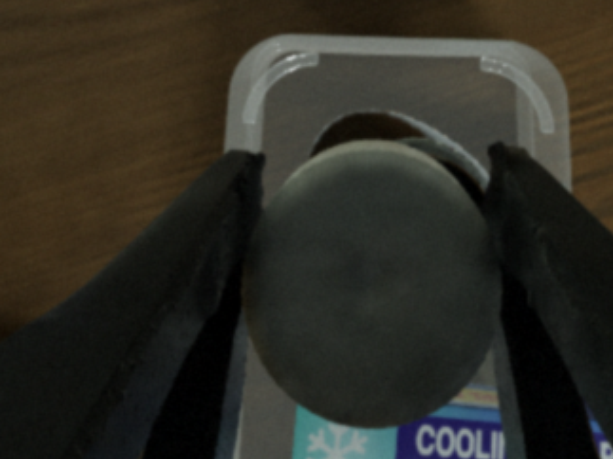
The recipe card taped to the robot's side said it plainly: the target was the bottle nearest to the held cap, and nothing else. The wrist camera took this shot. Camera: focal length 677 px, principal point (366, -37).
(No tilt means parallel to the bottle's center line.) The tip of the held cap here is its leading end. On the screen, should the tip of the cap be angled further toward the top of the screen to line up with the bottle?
No

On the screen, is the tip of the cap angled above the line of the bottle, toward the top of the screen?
Yes

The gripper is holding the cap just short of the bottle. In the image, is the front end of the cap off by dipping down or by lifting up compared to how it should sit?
up

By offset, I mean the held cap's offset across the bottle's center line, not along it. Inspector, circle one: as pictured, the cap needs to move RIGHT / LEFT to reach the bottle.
Right
